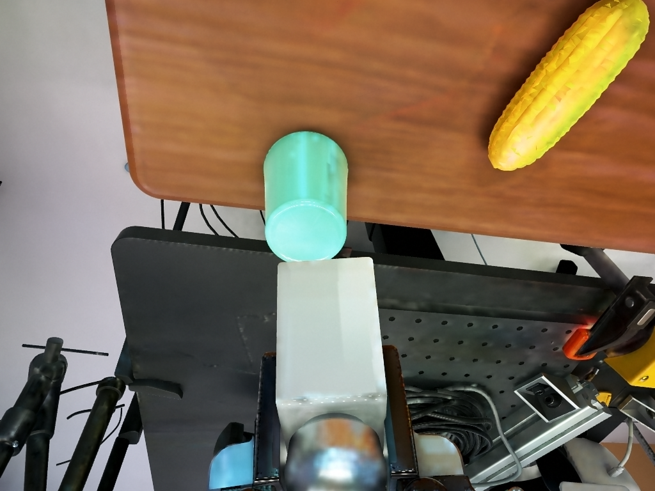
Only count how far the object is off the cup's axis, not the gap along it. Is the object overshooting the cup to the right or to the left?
right
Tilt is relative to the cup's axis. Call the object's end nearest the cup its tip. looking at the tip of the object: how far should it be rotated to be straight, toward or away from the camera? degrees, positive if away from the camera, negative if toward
-2.8°
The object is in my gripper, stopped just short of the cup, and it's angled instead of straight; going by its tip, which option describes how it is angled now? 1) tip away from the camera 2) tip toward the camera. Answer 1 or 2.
1
